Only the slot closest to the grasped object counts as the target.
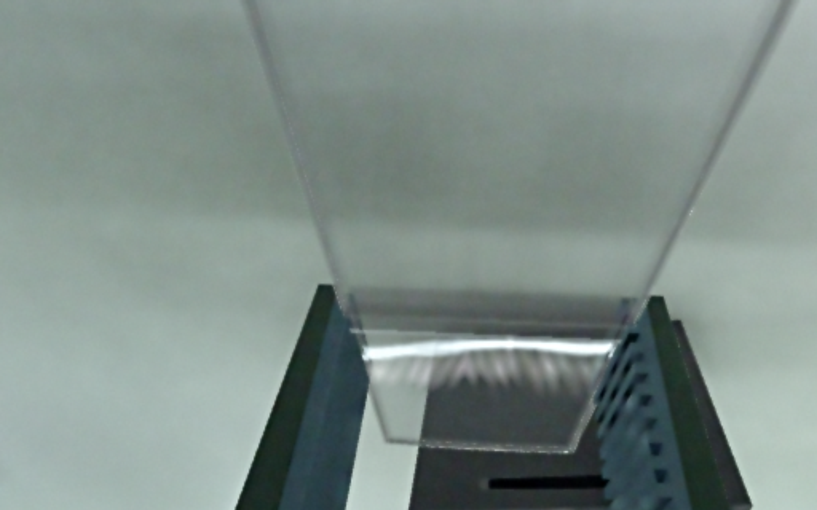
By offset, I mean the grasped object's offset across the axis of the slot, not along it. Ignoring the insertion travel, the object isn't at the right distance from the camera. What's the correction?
Bring it closer to the camera.

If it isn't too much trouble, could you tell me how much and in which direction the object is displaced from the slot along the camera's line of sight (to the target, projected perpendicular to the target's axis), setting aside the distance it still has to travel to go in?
9.0 mm away from the camera

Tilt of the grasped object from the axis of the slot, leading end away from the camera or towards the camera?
away

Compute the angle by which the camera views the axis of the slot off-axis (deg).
31°

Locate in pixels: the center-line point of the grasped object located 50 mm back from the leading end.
(486, 336)

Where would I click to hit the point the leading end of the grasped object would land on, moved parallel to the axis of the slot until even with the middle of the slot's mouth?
(482, 463)

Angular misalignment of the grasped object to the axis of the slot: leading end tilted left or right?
left

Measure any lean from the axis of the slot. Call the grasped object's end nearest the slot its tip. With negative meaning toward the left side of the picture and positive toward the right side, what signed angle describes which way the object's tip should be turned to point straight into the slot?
+10°

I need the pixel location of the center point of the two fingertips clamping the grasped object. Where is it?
(485, 335)

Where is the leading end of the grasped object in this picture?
(478, 447)

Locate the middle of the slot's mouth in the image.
(588, 482)
